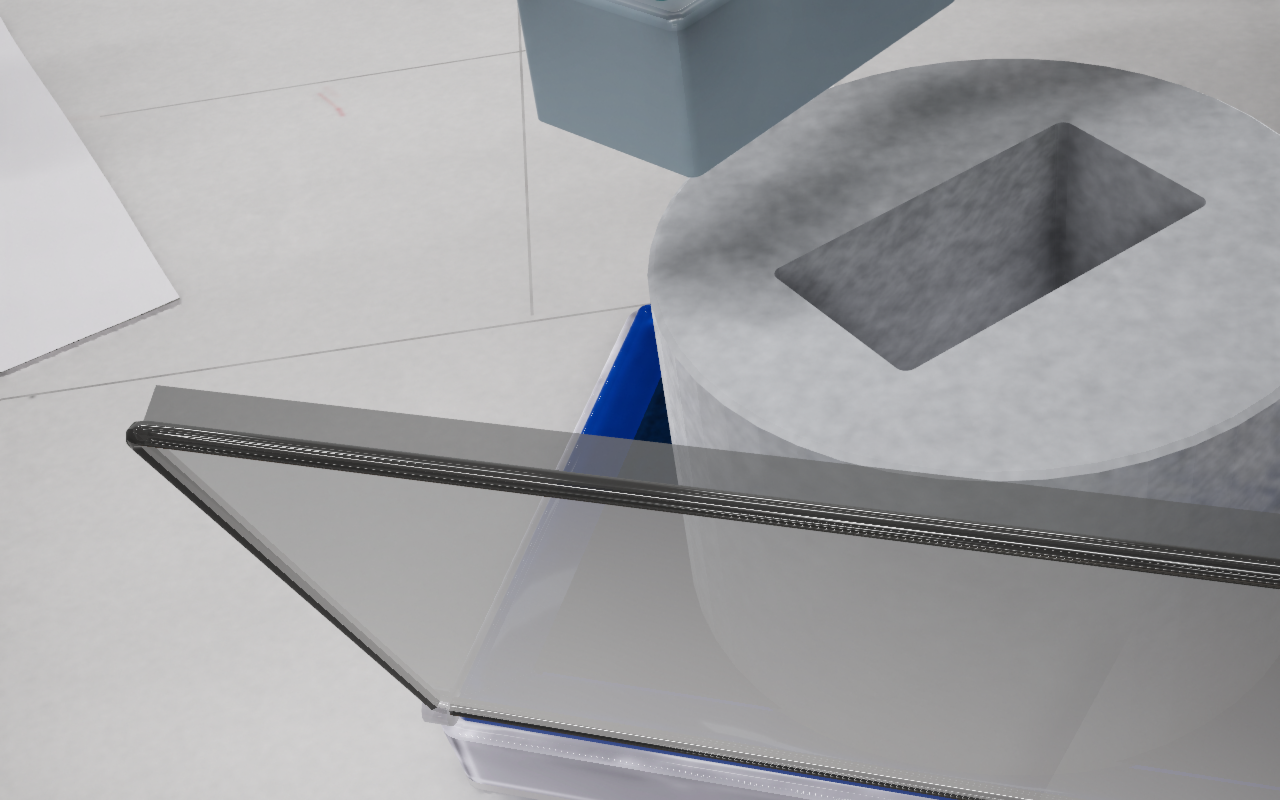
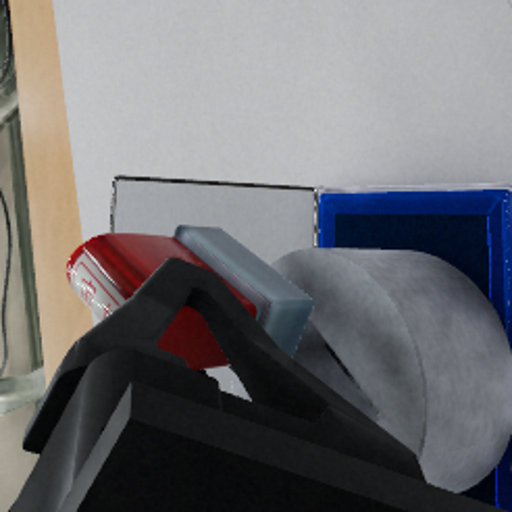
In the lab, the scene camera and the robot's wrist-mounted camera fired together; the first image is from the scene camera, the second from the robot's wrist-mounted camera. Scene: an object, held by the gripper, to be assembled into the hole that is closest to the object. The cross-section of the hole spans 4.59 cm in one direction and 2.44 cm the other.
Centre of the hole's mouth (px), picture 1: (990, 237)
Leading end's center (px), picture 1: (751, 59)
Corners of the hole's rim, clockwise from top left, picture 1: (769, 272), (1063, 119), (1211, 202), (904, 374)
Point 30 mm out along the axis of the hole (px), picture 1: (989, 8)
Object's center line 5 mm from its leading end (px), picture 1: (747, 17)
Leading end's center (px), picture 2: (250, 296)
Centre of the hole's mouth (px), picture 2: (315, 380)
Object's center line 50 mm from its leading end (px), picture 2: (112, 298)
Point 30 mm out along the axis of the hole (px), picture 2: (243, 390)
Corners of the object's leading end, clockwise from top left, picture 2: (218, 226), (316, 301), (286, 376), (194, 292)
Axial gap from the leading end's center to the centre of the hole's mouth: 24.8 mm
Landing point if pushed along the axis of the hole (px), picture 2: (307, 294)
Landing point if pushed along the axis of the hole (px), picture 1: (769, 240)

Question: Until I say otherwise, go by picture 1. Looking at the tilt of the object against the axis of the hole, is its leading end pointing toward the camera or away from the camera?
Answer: Toward

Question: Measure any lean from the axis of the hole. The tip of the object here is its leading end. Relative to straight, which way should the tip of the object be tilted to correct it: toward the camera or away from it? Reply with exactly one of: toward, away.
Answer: away

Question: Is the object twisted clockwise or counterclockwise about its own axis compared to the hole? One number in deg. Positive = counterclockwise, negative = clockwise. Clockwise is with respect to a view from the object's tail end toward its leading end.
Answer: 14

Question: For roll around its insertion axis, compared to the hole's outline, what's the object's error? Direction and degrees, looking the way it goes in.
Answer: Counterclockwise 14°

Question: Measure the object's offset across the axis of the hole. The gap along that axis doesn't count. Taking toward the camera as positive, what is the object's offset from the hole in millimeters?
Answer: -2.0 mm

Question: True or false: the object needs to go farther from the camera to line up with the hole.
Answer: False

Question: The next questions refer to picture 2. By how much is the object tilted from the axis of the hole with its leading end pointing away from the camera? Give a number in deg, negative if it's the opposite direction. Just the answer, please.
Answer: 3
